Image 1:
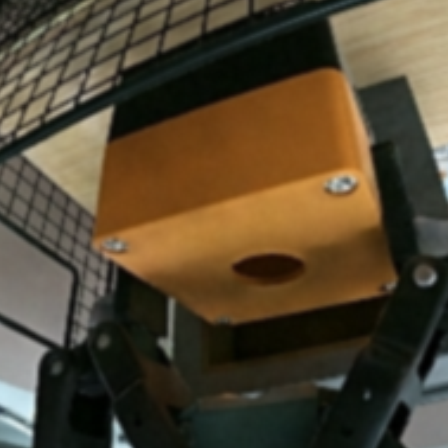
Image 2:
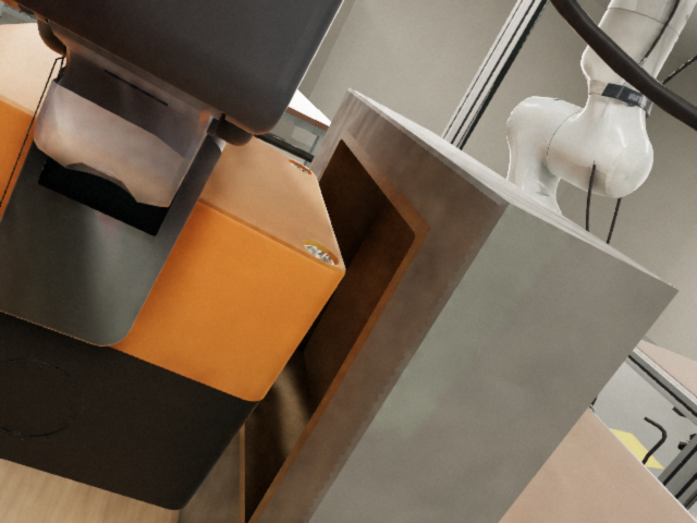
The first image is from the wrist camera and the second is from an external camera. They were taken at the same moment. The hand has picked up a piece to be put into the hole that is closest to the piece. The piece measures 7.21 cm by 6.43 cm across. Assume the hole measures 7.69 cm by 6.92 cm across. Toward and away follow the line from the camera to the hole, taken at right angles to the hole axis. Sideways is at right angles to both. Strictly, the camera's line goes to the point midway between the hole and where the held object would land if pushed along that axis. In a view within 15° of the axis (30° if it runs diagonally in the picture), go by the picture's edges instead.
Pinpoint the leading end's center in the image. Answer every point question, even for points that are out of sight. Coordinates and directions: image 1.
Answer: x=300, y=231
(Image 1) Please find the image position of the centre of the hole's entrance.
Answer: x=297, y=263
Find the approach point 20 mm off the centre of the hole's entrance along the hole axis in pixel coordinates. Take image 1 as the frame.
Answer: x=277, y=237
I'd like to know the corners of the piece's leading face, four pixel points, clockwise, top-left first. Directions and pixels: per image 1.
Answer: x=218, y=185, x=373, y=142, x=404, y=291, x=221, y=327
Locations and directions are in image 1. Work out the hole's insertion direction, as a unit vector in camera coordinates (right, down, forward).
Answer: [0.39, 0.49, 0.78]
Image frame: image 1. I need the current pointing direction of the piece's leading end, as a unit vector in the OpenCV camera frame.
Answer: [0.36, 0.43, 0.83]
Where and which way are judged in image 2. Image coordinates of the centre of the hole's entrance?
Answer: x=301, y=298
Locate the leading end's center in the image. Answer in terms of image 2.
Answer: x=263, y=317
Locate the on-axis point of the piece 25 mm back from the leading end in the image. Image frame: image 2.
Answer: x=170, y=274
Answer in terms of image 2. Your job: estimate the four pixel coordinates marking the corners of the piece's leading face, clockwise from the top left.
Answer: x=317, y=173, x=351, y=276, x=190, y=515, x=215, y=339
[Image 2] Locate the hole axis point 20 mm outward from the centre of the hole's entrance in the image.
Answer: x=224, y=269
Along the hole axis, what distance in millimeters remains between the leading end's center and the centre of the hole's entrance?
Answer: 5.3 mm
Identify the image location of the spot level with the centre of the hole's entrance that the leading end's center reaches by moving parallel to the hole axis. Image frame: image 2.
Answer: x=282, y=323
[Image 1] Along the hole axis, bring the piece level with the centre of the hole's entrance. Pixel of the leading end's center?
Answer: x=305, y=238
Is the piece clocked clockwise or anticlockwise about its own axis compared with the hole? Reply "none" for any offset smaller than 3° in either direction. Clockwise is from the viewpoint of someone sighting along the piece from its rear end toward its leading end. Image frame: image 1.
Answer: none
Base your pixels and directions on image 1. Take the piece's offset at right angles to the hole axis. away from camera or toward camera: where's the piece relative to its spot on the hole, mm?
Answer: away from camera, 7.4 mm
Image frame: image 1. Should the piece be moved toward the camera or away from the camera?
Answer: toward the camera
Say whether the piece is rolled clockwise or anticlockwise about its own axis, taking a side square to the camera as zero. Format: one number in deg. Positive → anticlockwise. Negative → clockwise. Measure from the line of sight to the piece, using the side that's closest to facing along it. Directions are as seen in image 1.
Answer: -26
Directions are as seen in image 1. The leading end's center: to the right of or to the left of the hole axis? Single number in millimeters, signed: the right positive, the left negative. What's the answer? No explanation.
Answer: +8.1
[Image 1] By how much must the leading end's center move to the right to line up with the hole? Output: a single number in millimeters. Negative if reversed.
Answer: -8.1
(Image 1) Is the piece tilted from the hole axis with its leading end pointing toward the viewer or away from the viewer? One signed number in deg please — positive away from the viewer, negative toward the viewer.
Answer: +5
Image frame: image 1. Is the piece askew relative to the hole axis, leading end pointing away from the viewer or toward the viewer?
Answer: away
